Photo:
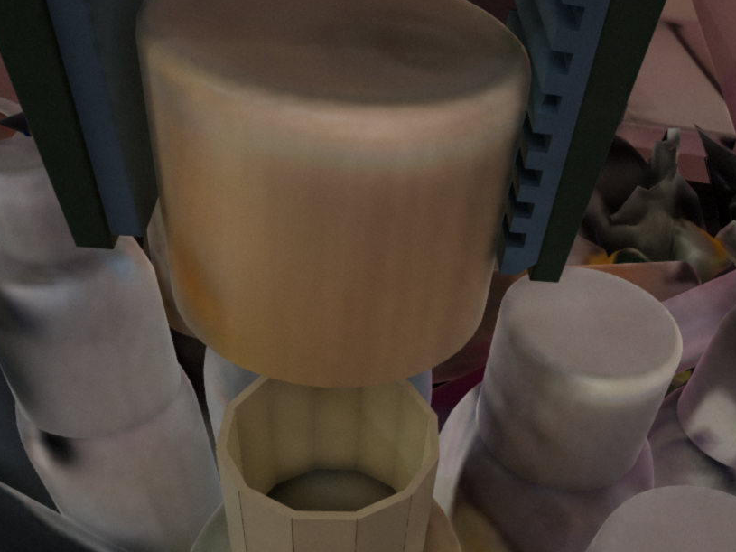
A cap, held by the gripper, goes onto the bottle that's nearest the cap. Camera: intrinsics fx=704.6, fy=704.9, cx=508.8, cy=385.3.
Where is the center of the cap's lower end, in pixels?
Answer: [337, 280]
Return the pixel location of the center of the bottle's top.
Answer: [333, 430]
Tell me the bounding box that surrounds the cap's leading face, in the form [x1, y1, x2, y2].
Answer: [172, 196, 485, 390]
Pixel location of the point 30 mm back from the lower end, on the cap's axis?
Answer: [341, 47]
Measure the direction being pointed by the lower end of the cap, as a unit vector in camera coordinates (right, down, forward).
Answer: [-0.19, 0.68, 0.71]
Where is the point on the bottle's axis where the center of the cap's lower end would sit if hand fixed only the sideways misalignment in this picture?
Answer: [335, 290]
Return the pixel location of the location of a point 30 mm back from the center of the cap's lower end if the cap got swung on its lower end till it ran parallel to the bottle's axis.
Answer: [341, 43]
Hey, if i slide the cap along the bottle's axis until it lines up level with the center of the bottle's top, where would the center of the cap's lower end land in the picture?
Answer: [334, 420]
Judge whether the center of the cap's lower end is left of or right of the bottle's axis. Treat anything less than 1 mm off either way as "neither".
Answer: neither
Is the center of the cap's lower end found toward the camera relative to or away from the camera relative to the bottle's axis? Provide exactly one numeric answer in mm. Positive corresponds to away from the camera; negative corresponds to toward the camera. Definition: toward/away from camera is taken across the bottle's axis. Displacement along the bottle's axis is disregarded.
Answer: 2.1
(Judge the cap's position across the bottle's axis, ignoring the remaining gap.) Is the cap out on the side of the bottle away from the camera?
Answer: Yes
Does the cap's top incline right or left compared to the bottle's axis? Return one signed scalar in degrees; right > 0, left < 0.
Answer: 0.0
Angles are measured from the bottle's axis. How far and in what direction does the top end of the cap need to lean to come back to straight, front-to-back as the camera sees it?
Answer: 2.3° away from the camera
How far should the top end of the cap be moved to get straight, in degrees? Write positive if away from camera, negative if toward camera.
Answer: +2.3°
